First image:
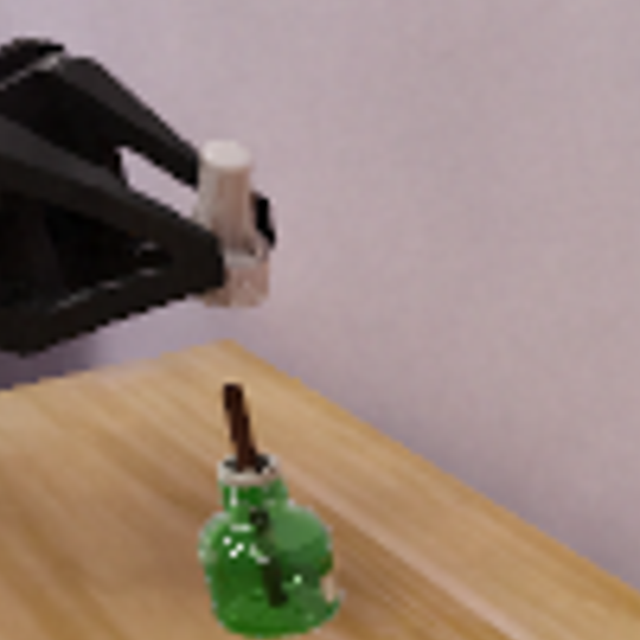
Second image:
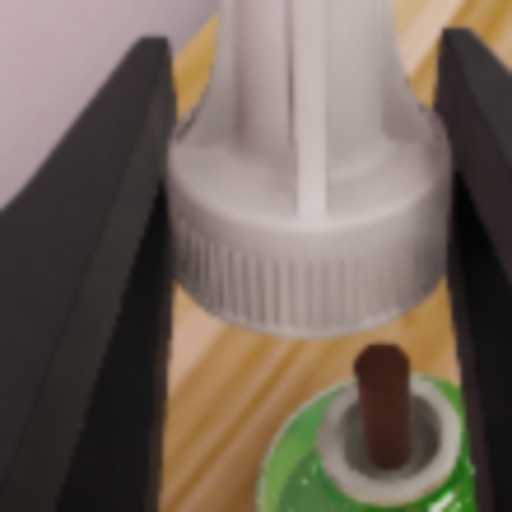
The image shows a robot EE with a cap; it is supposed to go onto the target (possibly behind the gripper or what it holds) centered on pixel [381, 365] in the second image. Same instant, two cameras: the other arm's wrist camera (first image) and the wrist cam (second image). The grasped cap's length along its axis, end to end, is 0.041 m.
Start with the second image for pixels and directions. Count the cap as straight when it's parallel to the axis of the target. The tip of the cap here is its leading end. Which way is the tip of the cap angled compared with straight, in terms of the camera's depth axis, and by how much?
Toward the camera, 20.1°
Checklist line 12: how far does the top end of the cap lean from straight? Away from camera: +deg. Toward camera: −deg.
20.1°
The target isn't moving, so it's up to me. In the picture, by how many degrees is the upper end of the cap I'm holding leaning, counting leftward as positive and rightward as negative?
-6.3°
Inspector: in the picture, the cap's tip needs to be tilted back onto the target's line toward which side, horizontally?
Right
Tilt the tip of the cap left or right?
Right
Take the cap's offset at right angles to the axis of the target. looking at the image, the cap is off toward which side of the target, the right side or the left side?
the left side
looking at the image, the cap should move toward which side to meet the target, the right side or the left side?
the right side
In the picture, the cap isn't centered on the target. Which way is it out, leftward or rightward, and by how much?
Leftward, 6 mm
